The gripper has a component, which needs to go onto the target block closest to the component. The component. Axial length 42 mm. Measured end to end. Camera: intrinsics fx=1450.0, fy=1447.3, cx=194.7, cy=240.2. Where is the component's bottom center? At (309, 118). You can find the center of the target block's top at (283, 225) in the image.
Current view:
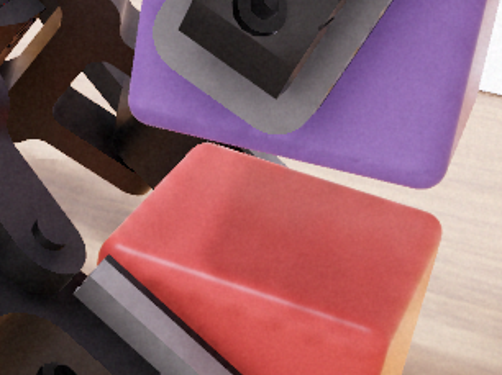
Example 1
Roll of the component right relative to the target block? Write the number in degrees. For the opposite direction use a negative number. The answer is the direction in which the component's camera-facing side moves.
3
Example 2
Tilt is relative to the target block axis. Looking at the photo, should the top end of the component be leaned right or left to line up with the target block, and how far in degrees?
Right, 2°
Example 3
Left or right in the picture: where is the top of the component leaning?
Left
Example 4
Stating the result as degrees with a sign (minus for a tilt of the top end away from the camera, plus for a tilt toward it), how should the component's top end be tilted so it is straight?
+6°
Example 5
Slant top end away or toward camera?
toward
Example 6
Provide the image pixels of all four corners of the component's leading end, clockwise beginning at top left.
(123, 124), (208, 53), (470, 113), (435, 200)
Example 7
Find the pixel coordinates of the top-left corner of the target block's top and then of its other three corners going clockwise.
(201, 134), (446, 212), (384, 336), (100, 240)
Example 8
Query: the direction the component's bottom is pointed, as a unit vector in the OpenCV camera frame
[-0.15, 0.91, 0.39]
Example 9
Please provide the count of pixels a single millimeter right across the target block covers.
6.9
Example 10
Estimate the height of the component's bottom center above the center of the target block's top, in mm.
17.3 mm
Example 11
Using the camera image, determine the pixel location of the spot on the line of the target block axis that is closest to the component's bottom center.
(308, 118)
